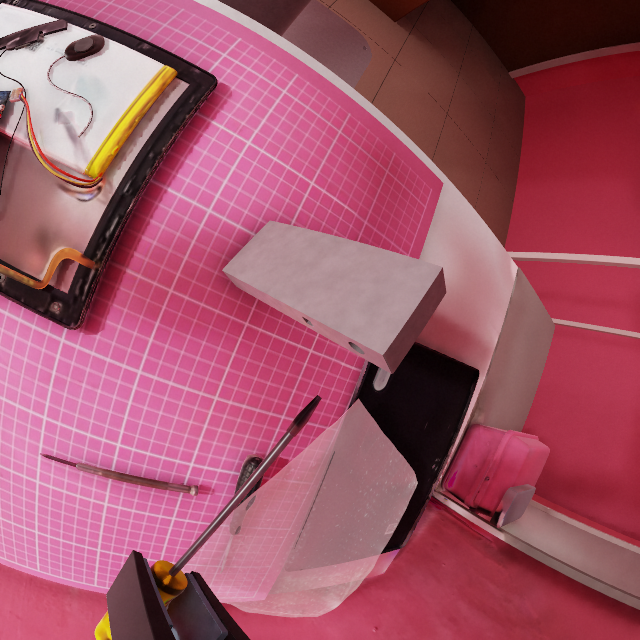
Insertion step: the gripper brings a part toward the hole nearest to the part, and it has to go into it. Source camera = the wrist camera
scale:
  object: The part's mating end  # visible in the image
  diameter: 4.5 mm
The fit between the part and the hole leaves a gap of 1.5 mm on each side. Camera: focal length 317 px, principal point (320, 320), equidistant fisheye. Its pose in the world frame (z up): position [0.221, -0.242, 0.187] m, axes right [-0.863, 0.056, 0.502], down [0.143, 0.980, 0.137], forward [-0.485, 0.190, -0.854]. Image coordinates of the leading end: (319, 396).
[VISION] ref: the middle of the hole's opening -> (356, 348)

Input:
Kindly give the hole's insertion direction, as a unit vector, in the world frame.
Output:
[-0.75, -0.66, 0.00]
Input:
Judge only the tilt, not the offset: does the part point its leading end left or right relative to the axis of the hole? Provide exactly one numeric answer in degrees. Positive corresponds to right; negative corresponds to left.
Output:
-0.7
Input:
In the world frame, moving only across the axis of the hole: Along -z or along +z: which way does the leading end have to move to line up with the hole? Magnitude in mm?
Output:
-z, 2.3 mm
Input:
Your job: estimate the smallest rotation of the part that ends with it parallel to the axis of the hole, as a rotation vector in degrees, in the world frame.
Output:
[0, 0, -1]
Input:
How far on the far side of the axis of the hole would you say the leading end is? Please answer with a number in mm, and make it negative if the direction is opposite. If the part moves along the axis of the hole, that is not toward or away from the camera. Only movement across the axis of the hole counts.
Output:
-2.8
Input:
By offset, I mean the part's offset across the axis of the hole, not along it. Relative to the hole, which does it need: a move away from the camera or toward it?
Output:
away
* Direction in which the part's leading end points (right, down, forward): [0.60, -0.76, 0.23]
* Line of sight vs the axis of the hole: 76.1°
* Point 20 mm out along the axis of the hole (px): (323, 390)
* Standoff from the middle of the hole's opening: 22.7 mm
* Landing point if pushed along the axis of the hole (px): (357, 346)
